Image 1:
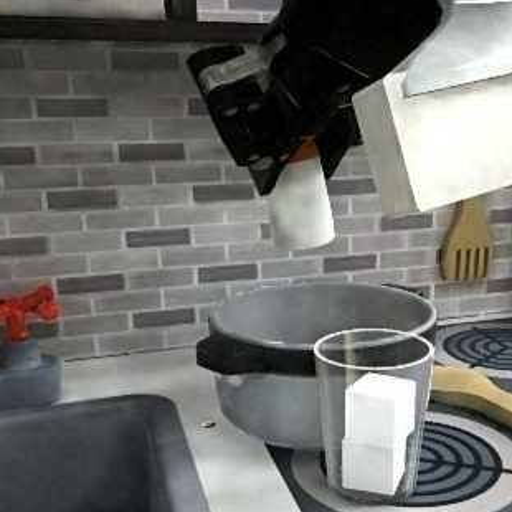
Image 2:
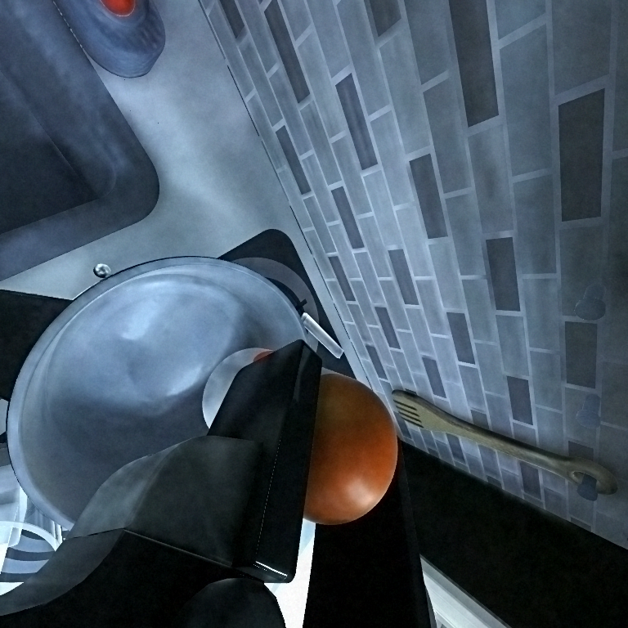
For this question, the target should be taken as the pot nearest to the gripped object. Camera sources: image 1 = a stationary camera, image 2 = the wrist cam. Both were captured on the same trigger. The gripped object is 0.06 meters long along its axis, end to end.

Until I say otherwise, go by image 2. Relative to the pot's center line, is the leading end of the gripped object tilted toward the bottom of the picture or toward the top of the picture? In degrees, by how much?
6° down
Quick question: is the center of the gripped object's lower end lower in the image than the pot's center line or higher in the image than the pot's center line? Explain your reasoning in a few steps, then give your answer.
Leading end at (251, 395), pot at (207, 396)
Gap along the axis ≈ 36.5 mm
Pushed straight in, it lands at (214, 370)
Its miss has a component of 23.7 px toward the top of the picture
Scale that way ≈ 2.13 px/mm
Offset = 23.7 / 2.13 = 11.1 mm
So: higher
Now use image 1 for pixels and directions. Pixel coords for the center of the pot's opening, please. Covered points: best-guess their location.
(323, 308)
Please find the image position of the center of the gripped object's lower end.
(304, 241)
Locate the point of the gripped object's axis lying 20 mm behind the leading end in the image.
(298, 206)
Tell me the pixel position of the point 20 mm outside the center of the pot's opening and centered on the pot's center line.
(322, 273)
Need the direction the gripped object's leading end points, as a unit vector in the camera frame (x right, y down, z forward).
[0.12, 0.93, 0.35]
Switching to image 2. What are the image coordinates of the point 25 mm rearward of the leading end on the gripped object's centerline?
(284, 414)
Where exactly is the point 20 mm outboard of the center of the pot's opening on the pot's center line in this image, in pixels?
(225, 411)
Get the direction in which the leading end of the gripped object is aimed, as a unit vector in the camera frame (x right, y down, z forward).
[-0.55, 0.02, 0.83]
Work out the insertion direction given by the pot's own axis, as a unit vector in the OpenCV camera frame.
[-0.64, -0.08, 0.77]
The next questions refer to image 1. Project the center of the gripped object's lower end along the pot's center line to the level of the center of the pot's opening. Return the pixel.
(305, 306)
